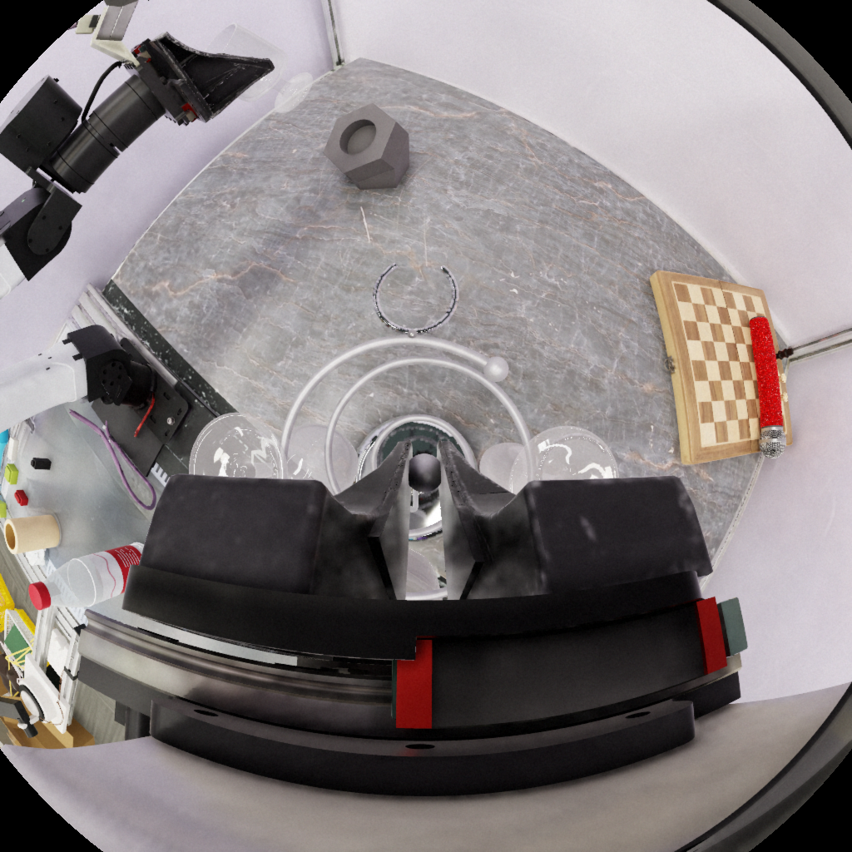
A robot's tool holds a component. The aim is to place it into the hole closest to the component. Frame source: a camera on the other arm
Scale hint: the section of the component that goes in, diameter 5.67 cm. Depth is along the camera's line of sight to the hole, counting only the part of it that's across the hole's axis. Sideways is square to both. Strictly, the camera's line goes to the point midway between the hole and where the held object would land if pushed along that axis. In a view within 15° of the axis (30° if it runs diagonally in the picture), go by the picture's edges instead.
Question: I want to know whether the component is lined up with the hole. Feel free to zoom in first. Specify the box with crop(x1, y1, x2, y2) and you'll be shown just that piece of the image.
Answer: crop(220, 40, 420, 240)
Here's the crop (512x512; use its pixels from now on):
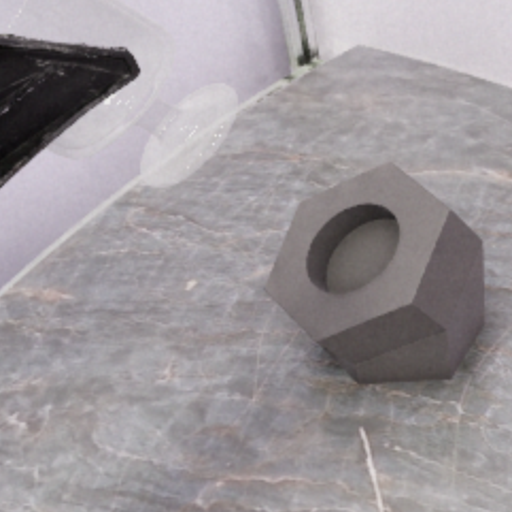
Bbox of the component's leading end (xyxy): [147, 87, 240, 189]
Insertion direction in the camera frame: [0.37, -0.24, 0.90]
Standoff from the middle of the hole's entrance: 142 mm
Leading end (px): [191, 137]
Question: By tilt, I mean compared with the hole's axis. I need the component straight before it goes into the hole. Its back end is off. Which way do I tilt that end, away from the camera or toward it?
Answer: Toward the camera.
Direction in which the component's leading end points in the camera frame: [0.46, -0.15, 0.88]
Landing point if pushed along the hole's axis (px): [359, 251]
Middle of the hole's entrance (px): [351, 248]
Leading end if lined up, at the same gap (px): [183, 135]
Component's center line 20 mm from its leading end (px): [158, 117]
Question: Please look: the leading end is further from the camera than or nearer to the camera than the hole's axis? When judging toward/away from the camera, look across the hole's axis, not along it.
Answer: Nearer
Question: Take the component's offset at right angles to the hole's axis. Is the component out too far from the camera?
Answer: No
